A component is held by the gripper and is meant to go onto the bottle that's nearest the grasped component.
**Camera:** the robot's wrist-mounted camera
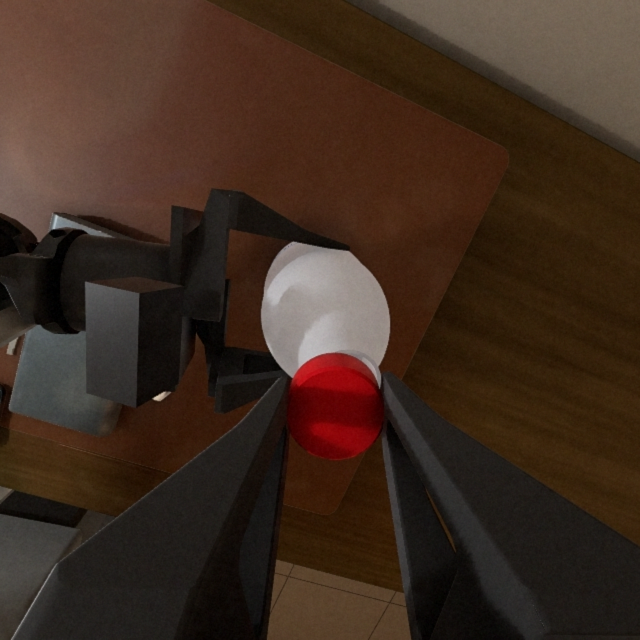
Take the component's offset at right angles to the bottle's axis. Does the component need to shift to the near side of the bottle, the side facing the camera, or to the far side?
near
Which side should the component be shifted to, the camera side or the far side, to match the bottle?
The camera side, 2 mm.
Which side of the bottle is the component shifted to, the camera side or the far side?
The far side, 2 mm.
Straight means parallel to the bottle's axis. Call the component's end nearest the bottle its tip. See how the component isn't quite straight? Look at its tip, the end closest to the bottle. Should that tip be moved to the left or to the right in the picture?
Left
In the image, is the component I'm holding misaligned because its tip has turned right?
Yes
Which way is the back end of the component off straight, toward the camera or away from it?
Toward the camera, by 5°.
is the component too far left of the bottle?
yes
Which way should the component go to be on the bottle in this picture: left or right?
right
